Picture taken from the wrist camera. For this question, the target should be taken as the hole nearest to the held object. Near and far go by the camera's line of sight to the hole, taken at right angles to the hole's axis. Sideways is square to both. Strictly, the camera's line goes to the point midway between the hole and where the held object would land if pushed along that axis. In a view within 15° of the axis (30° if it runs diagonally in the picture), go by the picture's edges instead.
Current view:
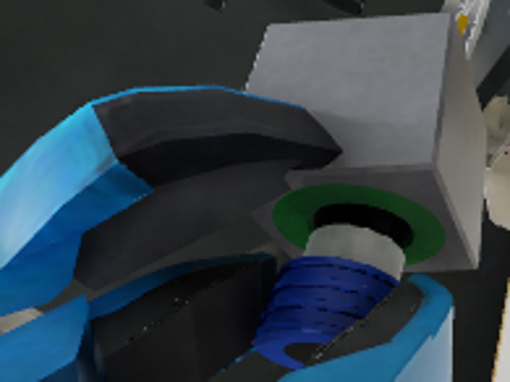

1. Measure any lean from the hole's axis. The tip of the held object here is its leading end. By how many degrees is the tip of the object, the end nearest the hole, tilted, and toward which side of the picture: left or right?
6° to the right
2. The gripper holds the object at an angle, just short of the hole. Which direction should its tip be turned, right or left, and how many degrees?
Left, 6 degrees
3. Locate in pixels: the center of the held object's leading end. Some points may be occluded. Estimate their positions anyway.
(358, 248)
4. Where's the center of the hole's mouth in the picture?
(361, 230)
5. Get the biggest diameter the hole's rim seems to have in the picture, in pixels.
104
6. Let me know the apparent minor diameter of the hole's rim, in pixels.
48
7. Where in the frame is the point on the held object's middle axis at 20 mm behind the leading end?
(342, 301)
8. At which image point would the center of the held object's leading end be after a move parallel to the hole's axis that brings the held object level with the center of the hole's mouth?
(361, 230)
